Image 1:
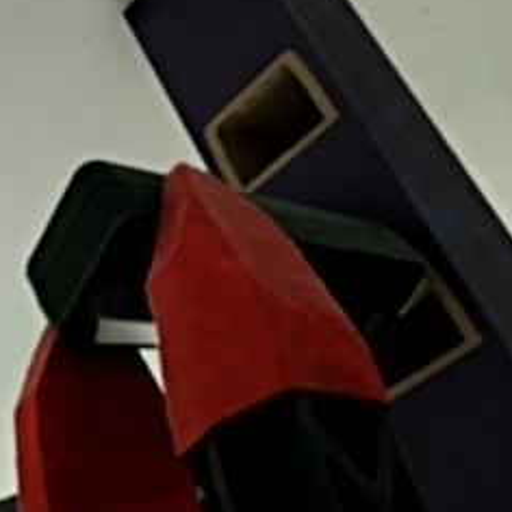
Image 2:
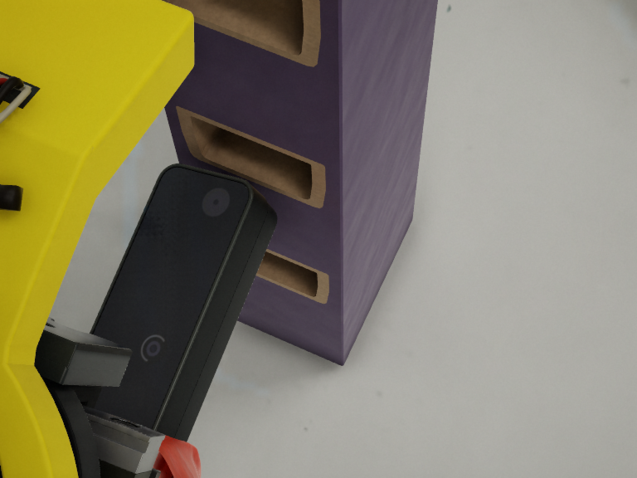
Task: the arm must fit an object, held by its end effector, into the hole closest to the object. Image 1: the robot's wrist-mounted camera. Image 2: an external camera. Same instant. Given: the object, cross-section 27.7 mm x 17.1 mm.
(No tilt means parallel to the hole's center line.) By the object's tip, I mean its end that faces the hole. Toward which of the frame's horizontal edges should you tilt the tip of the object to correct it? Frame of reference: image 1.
Toward the top edge

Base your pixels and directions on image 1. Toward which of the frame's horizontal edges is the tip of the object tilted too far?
Toward the bottom edge

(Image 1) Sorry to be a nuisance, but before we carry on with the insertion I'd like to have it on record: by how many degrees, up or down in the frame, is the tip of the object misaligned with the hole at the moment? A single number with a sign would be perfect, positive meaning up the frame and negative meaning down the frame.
-7°

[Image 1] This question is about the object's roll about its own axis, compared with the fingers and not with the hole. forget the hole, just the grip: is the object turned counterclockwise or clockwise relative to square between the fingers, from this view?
counterclockwise

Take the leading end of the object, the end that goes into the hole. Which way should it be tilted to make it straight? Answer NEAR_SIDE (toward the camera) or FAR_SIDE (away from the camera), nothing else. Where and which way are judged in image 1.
FAR_SIDE

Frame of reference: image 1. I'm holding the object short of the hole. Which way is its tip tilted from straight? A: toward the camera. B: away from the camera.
A

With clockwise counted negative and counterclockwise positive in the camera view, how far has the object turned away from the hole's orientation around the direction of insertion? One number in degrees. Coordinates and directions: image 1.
+19°

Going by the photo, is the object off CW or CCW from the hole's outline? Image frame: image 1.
It's off 19° CCW.

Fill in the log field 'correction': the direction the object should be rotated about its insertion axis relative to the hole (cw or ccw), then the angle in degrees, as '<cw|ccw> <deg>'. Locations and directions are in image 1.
cw 19

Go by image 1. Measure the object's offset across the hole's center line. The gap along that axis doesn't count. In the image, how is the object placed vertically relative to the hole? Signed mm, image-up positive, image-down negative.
+11.6 mm

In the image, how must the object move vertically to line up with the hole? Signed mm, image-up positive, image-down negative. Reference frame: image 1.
-11.6 mm

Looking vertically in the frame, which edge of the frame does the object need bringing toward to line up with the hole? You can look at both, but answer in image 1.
The bottom edge
